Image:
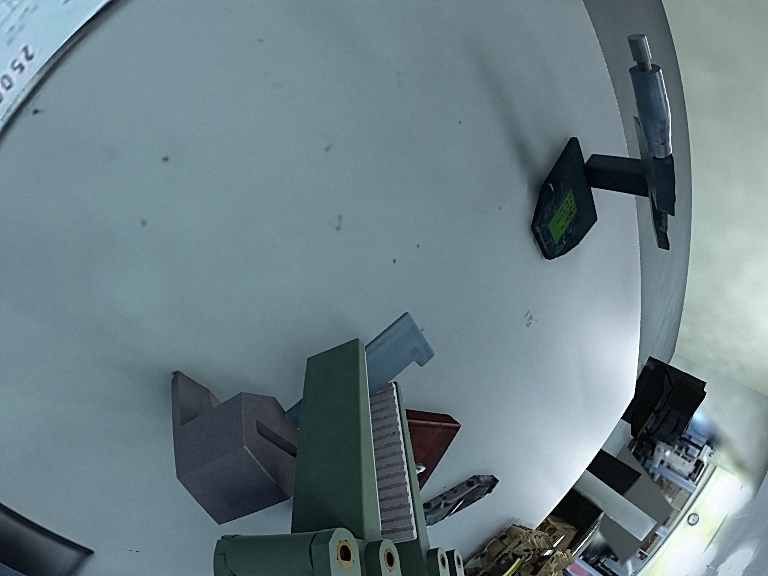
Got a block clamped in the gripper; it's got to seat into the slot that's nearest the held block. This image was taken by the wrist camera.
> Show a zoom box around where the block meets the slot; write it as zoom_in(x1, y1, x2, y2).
zoom_in(190, 260, 480, 550)
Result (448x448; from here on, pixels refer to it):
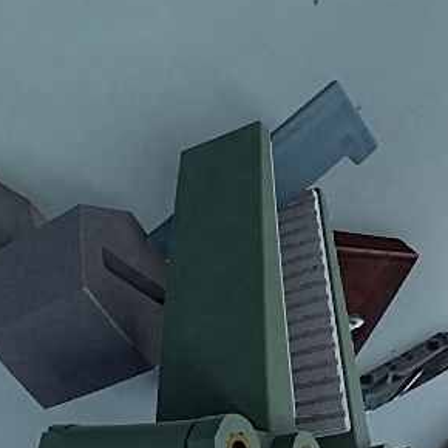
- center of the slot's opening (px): (140, 282)
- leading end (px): (169, 261)
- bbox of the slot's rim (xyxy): [101, 245, 175, 313]
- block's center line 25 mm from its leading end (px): (241, 206)
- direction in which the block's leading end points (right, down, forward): [-0.78, 0.61, -0.16]
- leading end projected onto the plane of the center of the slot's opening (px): (165, 263)
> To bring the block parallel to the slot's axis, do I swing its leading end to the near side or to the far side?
far side
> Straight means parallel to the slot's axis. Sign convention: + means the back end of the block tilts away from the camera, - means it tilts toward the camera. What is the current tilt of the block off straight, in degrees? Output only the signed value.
+7.1
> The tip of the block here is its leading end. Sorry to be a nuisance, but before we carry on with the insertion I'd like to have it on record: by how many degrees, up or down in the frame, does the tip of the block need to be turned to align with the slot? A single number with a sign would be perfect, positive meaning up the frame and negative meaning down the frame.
+8.7°
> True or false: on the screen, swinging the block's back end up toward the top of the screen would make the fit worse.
True
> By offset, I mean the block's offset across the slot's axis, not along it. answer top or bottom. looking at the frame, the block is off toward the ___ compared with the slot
top
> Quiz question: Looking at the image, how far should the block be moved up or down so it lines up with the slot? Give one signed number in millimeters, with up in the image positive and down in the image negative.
-1 mm
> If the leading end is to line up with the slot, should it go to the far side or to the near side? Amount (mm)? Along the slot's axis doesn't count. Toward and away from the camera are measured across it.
19 mm to the near side
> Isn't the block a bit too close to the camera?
No
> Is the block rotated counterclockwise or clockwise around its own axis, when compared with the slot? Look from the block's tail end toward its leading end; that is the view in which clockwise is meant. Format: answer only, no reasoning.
clockwise
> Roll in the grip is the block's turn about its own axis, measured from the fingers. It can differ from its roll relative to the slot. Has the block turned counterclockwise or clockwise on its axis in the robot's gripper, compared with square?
clockwise
